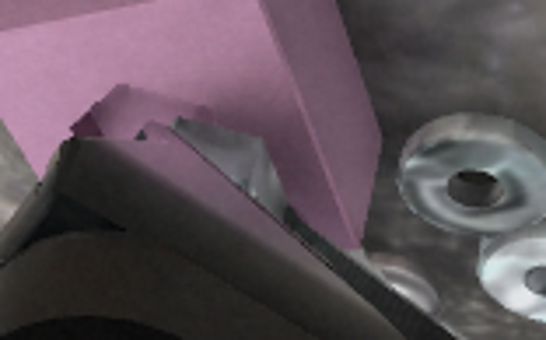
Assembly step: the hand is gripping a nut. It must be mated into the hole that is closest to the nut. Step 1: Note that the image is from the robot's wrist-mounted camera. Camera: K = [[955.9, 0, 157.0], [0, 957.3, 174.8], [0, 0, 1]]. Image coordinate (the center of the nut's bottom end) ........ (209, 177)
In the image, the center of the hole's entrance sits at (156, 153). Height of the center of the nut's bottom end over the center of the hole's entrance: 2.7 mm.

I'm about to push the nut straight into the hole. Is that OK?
Not yet. Swing the nut's rear end 5.2 degrees to the far side, pivoting on its leading end. Move the nut 8.0 mm left and 2.5 mm to the far side. Then slide it straight in.

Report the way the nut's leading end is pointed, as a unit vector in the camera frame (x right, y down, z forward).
[0.25, -0.64, 0.73]

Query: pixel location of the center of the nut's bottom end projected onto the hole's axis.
(150, 166)

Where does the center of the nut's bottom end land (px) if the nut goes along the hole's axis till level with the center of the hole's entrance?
(214, 163)
